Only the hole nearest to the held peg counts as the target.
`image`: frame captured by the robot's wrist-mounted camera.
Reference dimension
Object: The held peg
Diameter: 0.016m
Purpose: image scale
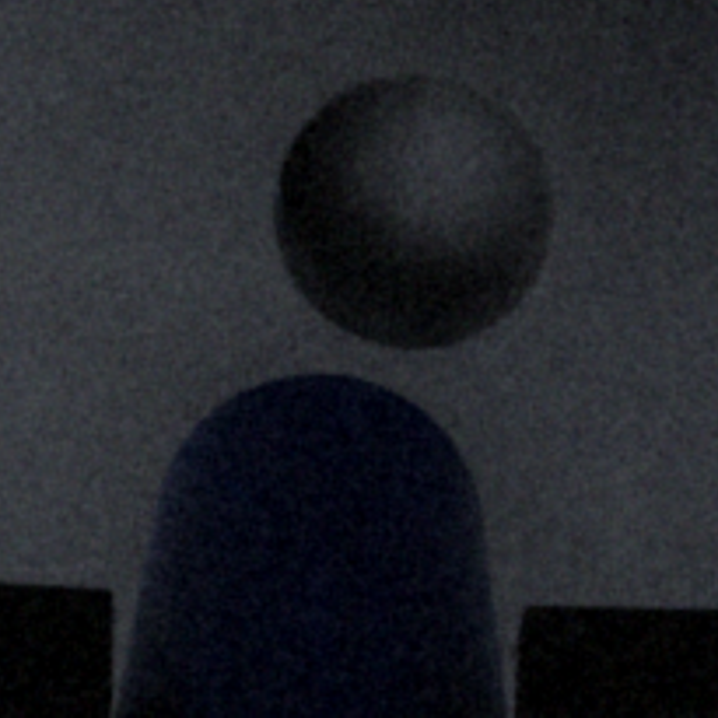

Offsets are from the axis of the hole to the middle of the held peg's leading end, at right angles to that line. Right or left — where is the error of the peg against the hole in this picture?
Left
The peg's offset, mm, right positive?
-6.1 mm
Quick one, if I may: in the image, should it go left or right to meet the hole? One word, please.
right
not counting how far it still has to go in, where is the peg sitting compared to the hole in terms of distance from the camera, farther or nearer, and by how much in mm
farther, 5.9 mm
